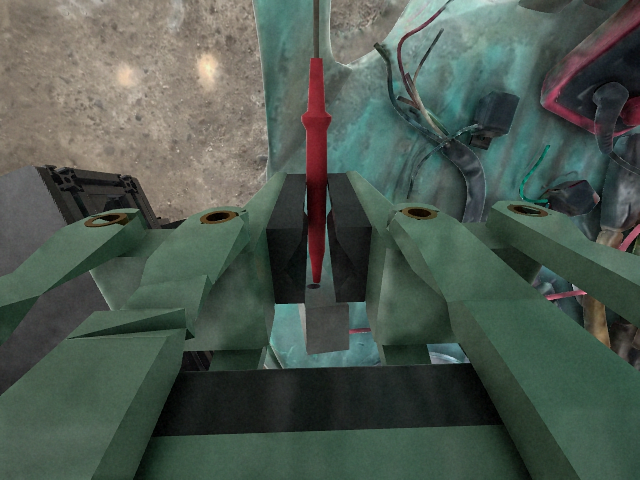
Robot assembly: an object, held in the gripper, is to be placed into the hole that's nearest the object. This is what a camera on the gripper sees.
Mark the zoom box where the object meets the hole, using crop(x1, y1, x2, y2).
crop(260, 190, 360, 290)
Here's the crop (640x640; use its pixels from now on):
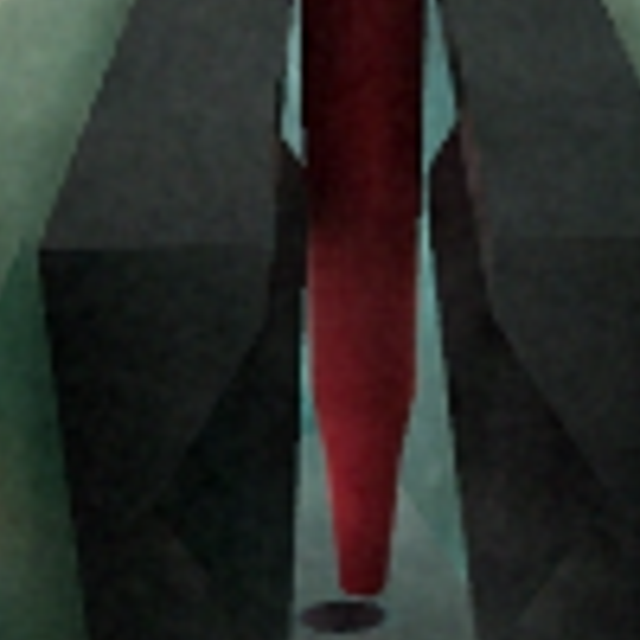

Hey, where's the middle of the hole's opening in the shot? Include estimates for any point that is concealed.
[342, 616]

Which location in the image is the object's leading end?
[363, 581]

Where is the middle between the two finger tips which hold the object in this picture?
[365, 72]

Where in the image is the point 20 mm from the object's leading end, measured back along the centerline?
[362, 363]

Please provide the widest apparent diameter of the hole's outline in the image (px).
91

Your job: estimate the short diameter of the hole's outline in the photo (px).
32

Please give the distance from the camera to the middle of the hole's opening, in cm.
12.9 cm

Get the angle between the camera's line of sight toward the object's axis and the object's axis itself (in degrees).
49

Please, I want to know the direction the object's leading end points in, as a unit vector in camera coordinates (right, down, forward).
[0.00, 0.85, 0.53]

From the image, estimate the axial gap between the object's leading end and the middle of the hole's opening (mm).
4.7

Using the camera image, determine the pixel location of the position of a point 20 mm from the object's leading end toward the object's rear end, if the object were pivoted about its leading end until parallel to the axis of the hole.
[355, 324]

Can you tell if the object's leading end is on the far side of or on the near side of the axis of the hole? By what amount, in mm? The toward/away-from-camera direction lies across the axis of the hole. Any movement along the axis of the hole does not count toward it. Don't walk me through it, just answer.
5.4 mm to the near side

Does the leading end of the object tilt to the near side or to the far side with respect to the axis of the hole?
Far side

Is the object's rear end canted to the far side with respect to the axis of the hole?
No

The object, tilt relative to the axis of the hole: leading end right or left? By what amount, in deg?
1 degree left
